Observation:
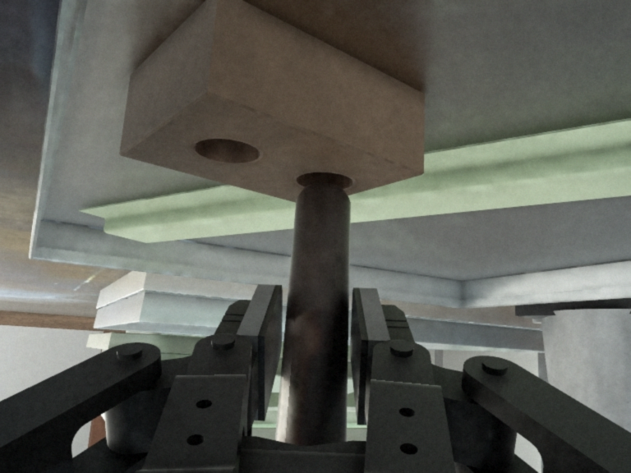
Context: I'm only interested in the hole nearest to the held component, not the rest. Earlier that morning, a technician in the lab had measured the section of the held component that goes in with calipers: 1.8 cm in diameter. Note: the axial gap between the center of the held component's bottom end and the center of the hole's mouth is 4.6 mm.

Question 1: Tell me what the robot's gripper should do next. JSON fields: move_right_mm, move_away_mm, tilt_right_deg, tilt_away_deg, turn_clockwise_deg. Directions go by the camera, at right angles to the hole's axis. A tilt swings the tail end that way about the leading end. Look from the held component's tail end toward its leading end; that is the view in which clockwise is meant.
{"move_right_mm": 0.1, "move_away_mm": 0.0, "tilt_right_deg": 0, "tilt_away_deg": 15, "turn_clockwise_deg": 0}

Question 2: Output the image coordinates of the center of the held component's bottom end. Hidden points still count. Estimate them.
[323, 195]

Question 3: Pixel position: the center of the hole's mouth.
[324, 181]

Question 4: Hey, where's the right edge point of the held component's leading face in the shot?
[348, 196]

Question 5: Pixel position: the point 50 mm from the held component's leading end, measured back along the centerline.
[315, 343]

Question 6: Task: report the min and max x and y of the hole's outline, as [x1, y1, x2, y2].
[296, 172, 353, 190]

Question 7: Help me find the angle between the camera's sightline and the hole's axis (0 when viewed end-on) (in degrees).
72°

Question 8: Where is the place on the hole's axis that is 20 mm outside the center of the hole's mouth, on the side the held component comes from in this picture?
[321, 240]

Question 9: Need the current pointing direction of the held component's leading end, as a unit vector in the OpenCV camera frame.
[0.05, -0.89, 0.46]

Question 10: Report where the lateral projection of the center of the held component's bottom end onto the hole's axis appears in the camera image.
[324, 195]

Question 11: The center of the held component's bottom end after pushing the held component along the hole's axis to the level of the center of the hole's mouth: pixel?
[324, 181]
